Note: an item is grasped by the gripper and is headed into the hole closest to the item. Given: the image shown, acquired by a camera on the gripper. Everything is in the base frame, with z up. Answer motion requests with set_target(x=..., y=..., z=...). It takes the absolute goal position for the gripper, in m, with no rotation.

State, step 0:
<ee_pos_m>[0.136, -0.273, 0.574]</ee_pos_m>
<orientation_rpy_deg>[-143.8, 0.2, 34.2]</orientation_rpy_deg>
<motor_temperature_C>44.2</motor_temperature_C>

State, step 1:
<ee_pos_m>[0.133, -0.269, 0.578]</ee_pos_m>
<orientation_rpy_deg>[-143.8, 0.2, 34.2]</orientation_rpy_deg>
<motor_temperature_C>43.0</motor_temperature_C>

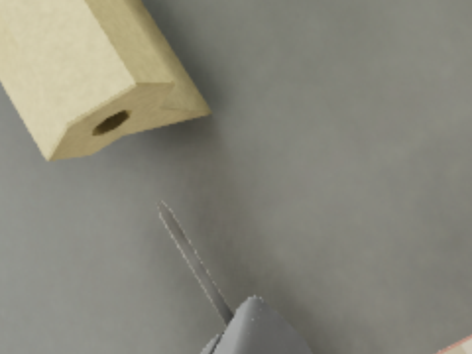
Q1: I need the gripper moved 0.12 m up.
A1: set_target(x=0.133, y=-0.269, z=0.698)
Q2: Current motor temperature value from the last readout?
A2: 43.0 C
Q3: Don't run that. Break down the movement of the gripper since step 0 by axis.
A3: [-0.003, 0.004, 0.004]
